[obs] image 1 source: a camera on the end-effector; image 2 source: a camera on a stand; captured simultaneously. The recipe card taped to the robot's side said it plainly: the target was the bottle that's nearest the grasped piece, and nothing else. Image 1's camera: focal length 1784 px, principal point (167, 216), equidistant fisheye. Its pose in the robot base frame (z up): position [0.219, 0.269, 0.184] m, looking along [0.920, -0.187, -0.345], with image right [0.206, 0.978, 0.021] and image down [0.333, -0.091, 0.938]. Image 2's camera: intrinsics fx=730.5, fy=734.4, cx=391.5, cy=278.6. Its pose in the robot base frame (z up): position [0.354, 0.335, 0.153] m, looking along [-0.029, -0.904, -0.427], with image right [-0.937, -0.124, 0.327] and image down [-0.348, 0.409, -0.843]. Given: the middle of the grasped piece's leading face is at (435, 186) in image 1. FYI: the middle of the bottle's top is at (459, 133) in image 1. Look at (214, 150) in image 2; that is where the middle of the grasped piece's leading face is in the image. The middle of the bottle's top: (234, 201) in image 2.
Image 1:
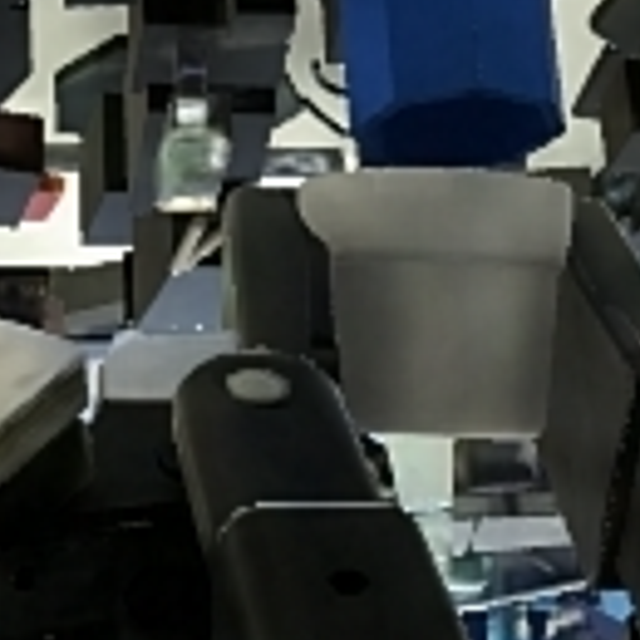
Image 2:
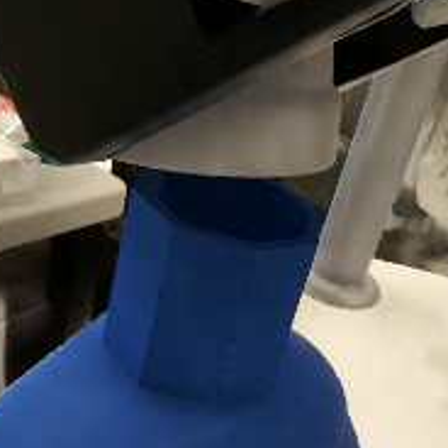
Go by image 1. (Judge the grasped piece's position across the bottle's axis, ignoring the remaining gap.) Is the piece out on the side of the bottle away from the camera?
Yes

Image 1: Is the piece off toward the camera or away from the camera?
away from the camera

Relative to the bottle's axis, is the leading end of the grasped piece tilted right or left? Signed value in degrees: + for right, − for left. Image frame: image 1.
+5.8

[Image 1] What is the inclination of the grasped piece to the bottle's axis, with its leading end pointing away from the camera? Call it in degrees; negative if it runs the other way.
-13.1

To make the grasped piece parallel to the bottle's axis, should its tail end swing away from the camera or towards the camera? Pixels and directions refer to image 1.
Towards
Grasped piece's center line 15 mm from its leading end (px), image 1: (430, 348)
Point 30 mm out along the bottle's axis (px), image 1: (484, 456)
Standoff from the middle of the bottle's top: 3.4 mm
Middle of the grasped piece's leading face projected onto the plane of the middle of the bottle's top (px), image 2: (207, 180)
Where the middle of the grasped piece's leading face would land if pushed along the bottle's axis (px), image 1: (432, 151)
